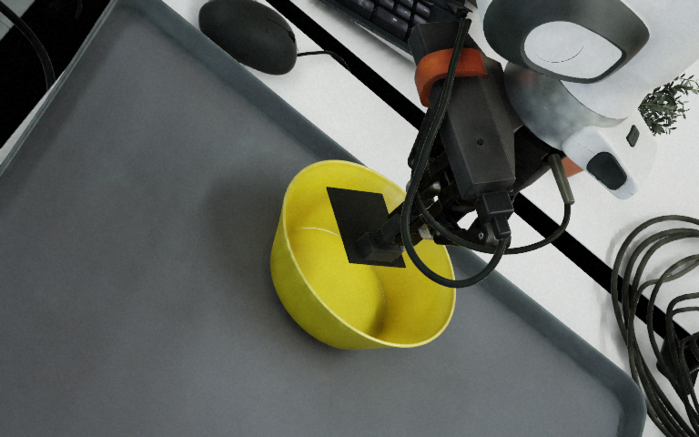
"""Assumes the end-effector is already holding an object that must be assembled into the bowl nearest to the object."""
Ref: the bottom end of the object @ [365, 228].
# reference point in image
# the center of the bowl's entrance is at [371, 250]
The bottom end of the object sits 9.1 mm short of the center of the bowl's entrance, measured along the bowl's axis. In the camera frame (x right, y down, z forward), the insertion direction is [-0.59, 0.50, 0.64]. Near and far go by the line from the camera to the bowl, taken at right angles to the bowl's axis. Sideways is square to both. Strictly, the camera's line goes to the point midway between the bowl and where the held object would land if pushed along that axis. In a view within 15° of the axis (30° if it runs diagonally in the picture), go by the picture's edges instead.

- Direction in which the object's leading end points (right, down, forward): [-0.59, 0.50, 0.63]
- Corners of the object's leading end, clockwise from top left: [325, 187], [381, 194], [404, 268], [348, 263]
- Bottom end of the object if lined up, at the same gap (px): [378, 245]
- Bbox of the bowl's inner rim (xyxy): [285, 162, 453, 343]
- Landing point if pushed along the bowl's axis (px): [358, 233]
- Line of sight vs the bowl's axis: 50.4°
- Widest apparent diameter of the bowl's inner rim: 208 px
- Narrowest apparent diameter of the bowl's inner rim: 133 px
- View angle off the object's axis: 51.0°
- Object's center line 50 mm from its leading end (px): [402, 197]
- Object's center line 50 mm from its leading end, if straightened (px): [402, 197]

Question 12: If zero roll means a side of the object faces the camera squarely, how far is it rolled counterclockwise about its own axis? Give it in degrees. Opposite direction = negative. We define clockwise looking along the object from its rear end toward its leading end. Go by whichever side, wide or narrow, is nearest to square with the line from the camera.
-32.8

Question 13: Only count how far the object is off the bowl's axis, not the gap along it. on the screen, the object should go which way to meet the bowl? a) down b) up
a

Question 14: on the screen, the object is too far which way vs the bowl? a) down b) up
b
